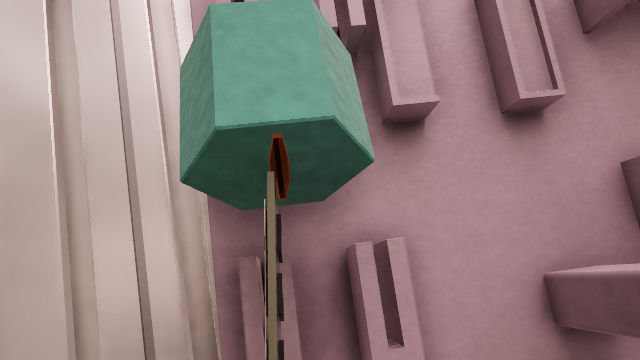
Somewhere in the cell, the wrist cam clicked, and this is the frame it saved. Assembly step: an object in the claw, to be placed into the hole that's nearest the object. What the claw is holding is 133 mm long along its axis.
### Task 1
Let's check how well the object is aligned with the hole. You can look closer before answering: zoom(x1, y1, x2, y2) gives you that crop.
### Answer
zoom(140, 40, 460, 360)
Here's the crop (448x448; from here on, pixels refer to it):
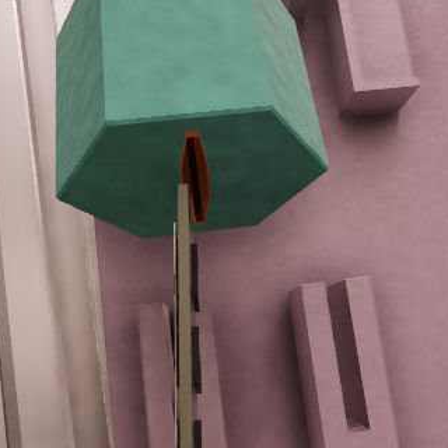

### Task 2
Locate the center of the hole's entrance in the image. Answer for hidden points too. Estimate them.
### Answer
(196, 184)

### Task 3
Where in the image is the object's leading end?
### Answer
(187, 222)

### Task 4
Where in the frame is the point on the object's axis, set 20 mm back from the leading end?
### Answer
(189, 332)

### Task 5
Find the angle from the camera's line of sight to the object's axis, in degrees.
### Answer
67.5

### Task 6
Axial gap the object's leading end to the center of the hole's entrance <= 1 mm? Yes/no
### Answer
No

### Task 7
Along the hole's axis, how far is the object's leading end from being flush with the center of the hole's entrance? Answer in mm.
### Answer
6.6 mm

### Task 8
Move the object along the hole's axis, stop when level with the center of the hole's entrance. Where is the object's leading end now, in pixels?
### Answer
(183, 190)

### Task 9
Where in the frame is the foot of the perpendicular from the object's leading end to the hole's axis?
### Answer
(199, 216)

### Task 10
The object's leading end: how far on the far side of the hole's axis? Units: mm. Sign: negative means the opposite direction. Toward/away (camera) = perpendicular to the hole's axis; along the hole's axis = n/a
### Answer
+1.6

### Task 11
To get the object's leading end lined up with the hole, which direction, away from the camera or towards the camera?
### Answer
Towards

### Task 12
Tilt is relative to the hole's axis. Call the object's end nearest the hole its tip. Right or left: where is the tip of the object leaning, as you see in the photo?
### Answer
right

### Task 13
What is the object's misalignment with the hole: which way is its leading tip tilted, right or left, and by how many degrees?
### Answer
Right, 4.9 degrees

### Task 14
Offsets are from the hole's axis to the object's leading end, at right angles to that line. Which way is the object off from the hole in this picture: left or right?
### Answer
left

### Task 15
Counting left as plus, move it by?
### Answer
-2.3 mm

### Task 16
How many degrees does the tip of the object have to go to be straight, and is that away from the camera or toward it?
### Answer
2.3°, away from the camera
